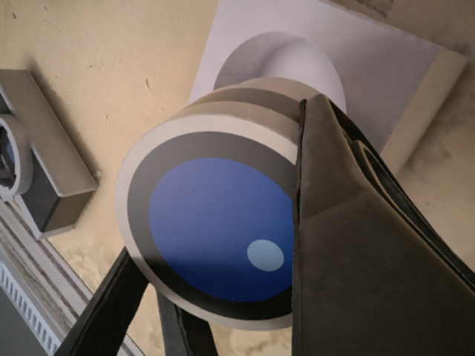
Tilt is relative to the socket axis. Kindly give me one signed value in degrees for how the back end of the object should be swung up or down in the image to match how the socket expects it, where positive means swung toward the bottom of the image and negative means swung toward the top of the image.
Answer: -16°
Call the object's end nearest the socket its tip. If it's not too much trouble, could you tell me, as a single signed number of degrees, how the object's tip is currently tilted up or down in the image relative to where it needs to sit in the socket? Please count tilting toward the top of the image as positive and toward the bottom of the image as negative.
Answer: +16°
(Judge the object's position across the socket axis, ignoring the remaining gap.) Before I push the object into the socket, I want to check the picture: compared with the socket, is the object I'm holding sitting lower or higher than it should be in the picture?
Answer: lower
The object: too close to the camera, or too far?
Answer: Too close
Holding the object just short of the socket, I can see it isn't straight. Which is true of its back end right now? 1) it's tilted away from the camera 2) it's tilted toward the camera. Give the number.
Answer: 2
